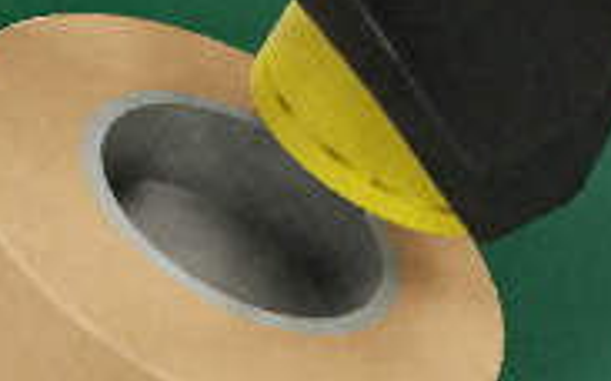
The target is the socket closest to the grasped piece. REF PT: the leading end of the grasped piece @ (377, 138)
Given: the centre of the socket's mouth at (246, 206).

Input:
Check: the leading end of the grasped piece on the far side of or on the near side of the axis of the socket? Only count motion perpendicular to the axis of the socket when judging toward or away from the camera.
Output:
Far side
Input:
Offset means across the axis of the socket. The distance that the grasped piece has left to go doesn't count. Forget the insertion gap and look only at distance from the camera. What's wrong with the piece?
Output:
Too far from the camera.
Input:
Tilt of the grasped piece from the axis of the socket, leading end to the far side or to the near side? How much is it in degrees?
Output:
1.0° to the near side
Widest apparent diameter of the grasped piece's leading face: 288 px
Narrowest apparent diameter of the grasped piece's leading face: 128 px
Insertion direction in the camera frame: [-0.52, 0.72, 0.46]
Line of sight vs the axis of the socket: 58.6°
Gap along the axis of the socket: 11.1 mm
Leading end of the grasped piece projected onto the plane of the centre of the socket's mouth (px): (329, 211)
